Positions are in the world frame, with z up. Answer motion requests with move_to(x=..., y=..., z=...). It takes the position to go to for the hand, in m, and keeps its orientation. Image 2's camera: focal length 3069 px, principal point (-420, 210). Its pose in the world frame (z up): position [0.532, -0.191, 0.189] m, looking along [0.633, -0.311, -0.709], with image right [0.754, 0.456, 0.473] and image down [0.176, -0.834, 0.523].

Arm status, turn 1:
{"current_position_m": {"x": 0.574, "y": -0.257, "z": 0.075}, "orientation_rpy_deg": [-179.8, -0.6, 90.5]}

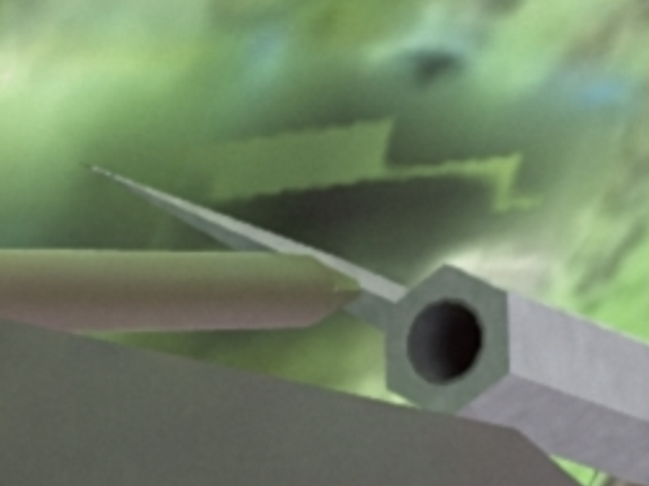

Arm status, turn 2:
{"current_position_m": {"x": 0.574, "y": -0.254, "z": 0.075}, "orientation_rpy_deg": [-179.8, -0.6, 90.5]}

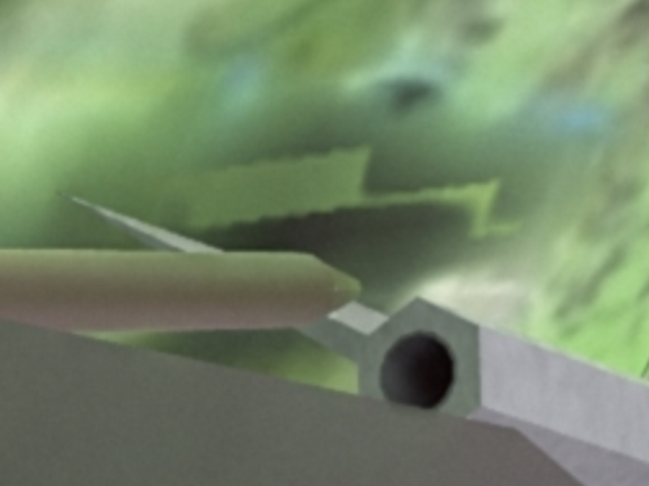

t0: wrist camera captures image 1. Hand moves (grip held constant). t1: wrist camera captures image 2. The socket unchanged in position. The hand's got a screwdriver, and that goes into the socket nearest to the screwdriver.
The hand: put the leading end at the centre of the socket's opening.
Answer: move_to(x=0.585, y=-0.259, z=0.078)

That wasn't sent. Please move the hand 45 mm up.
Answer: move_to(x=0.574, y=-0.254, z=0.120)
